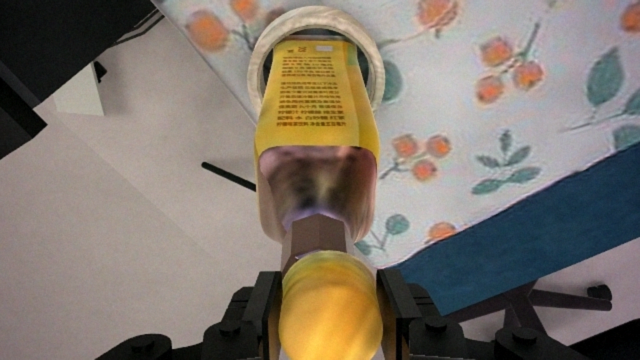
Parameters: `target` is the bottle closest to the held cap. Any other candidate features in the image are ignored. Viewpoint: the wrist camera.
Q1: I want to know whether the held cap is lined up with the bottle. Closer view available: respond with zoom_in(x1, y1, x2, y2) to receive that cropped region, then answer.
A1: zoom_in(270, 190, 440, 360)
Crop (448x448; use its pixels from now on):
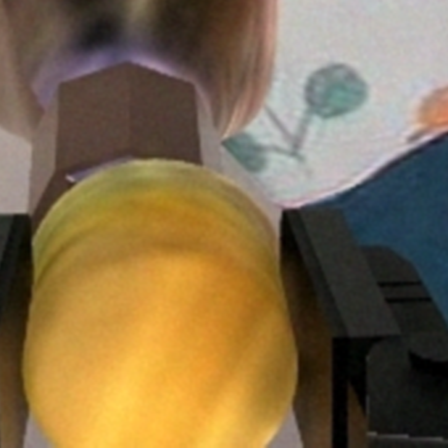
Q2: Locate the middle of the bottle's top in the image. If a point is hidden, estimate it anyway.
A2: (127, 224)
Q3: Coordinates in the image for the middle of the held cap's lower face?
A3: (156, 276)
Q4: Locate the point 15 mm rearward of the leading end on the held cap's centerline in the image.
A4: (159, 343)
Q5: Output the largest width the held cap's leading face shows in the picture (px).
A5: 257
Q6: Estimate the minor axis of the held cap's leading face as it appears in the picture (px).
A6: 228
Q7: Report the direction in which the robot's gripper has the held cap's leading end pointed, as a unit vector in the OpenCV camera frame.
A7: [0.00, -0.28, 0.96]
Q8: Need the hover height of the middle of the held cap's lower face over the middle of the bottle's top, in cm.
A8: 0.92
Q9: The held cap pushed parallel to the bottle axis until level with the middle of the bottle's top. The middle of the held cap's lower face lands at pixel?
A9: (154, 224)
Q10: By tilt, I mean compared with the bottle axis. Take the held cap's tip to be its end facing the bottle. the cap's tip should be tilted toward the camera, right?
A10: yes
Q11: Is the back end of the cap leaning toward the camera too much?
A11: Yes
